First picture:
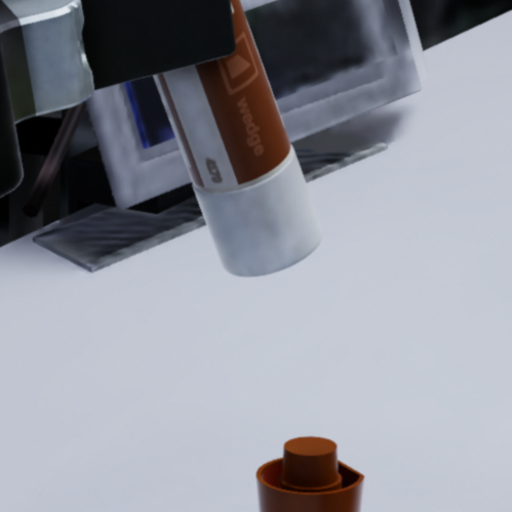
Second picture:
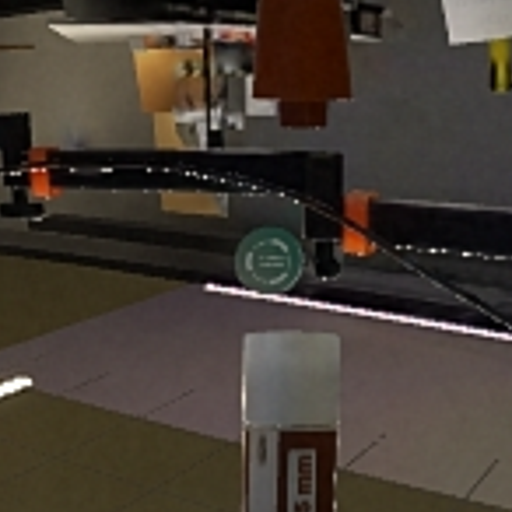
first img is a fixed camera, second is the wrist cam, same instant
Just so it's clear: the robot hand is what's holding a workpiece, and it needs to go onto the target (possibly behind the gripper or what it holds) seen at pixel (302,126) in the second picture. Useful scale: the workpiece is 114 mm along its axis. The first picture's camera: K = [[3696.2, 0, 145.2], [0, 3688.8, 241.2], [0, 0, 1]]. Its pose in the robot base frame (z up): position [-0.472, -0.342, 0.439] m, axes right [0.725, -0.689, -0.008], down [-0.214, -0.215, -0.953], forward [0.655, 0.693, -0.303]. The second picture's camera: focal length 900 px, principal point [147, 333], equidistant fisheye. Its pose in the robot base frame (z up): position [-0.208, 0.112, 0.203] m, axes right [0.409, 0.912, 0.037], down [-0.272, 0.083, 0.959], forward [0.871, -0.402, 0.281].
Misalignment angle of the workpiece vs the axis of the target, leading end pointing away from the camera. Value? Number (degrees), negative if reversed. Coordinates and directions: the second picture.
21
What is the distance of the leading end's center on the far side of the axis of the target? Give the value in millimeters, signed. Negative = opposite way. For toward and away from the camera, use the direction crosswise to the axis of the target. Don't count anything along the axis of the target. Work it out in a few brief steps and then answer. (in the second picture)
The second picture: leading end at [292, 335], target at [302, 126]
The first picture: leading end at [272, 248], target at [310, 445]
Let g be the gap along the axis, d the offset away from the second picture's camera, and s the offset to the right in the second picture
s ≈ -2.1 mm
In the second picture it looks 38.0 mm out along the axis: 1.0 g - 0.06 d = 38.0
In the first picture it looks -6.5 mm across the axis (right is positive): 0.85 d - 0.52 s = -6.5
Solving: g = 37.5 mm, d = -8.9 mm
Final answer: -8.9
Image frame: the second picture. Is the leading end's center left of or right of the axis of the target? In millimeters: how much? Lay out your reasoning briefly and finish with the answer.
Leading end at [292, 335], target at [302, 126]
Gap along the axis ≈ 37.6 mm
Pushed straight on, it lands at [291, 129]
Its miss has a component of 11.3 px left
Scale that way ≈ 5.52 px/mm
Offset = 11.3 / 5.52 = 2.0 mm
Final answer: Left, 2.0 mm
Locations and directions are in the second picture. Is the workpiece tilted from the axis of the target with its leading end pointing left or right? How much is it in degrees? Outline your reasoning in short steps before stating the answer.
Leading end at [292, 335]
20 mm back along its center line: [290, 443]
If it were straight, that would be at [290, 435]
The difference has a component of 0.1 px right
At about 5.31 px/mm, that's 0.1 / 5.31 = 0.0 mm
Its back end leans asin(0.0 / 20) = 0° that way
Final answer: 0°
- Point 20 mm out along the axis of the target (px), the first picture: [310, 335]
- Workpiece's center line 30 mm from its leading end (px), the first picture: [216, 94]
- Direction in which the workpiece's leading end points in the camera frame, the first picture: [0.32, 0.84, 0.44]
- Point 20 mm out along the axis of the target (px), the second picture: [303, 232]
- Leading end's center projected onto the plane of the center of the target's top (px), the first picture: [271, 458]
